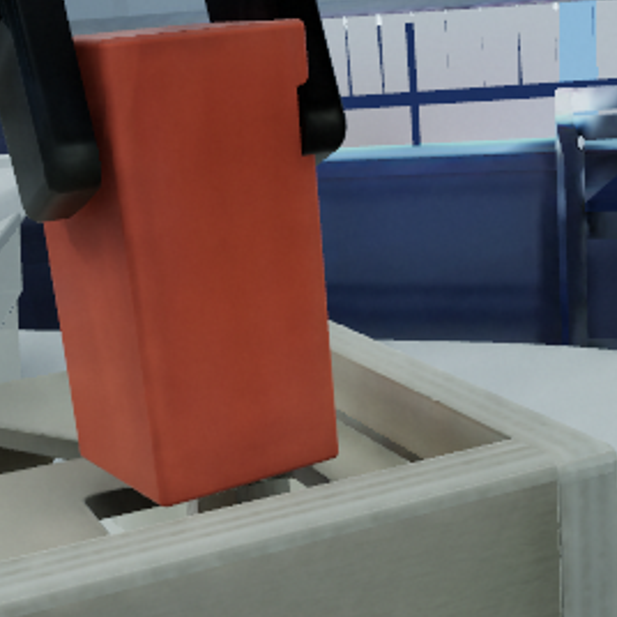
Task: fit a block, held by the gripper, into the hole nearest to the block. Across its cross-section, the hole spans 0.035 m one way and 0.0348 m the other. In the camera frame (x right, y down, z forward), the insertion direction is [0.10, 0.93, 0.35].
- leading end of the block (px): [207, 458]
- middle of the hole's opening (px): [224, 506]
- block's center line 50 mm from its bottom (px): [167, 109]
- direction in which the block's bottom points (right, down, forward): [0.08, 0.93, 0.36]
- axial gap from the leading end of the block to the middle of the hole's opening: 6.5 mm
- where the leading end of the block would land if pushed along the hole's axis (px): [212, 499]
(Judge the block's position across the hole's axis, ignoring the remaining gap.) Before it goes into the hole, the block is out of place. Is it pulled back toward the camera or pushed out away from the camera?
Pushed out
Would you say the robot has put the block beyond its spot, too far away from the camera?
Yes
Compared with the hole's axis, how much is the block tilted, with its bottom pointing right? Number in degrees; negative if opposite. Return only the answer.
-1
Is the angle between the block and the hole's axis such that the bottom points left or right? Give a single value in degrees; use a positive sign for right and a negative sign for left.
-1
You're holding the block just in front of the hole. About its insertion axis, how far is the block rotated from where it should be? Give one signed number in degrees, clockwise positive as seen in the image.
-9°
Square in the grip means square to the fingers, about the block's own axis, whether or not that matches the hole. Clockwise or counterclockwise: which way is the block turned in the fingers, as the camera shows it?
counterclockwise
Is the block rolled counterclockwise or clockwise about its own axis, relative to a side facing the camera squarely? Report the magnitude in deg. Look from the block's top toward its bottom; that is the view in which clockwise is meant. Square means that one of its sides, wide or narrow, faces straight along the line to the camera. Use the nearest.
counterclockwise, 26°
